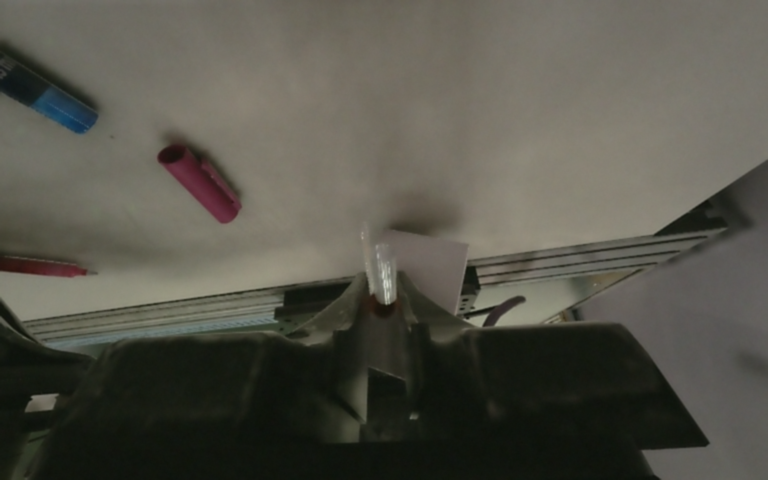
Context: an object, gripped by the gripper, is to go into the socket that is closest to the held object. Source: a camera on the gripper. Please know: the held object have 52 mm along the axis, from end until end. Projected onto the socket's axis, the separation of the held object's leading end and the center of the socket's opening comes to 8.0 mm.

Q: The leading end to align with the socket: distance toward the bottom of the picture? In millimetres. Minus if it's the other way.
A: 3.7
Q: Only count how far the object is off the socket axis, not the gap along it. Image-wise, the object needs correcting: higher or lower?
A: Lower
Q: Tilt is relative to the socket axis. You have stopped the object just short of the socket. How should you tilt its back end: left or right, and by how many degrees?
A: Left, 9.4°
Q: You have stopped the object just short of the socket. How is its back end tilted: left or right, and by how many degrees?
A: Right, 9.4°
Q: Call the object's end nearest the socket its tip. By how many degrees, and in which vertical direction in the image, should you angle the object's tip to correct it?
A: 15.9° up
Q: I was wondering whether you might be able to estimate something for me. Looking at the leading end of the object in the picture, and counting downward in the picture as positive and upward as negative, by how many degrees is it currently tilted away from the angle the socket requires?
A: +15.9°
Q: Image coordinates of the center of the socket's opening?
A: (380, 304)
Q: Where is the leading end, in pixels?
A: (383, 294)
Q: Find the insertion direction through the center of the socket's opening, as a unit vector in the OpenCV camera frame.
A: [0.22, 0.45, 0.87]
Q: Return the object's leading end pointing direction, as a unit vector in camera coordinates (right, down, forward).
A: [0.05, 0.68, 0.73]
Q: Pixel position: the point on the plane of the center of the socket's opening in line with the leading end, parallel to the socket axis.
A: (386, 297)
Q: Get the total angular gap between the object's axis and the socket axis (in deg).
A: 18.6
